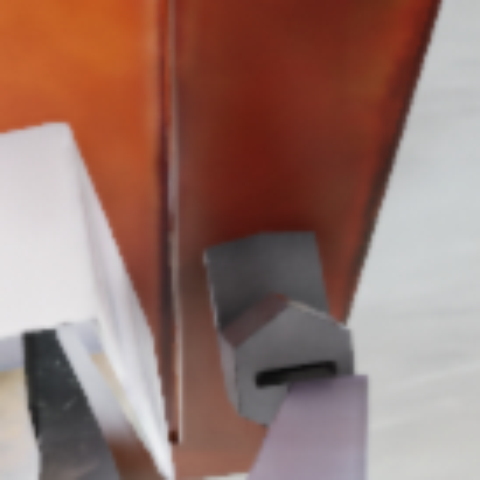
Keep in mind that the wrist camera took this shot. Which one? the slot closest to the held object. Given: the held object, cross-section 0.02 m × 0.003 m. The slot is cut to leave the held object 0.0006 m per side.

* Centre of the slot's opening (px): (295, 374)
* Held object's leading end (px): (329, 384)
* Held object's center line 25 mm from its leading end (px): (326, 395)
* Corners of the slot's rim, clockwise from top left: (253, 372), (336, 359), (337, 376), (255, 388)
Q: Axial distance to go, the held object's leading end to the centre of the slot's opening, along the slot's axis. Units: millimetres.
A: Unclear when looking along the axis: probably 0 to 35 mm. A side view would help.
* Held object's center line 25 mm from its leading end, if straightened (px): (347, 401)
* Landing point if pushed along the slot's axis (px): (327, 382)
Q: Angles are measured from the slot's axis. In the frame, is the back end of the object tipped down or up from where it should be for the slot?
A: up
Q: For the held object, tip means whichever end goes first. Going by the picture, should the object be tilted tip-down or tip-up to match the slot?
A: tip-up
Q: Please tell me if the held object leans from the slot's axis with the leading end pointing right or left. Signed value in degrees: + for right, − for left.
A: 11.8
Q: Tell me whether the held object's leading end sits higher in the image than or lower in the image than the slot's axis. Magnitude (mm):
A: 2 mm lower
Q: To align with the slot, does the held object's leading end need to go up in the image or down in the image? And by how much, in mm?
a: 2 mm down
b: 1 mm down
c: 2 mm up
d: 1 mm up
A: c
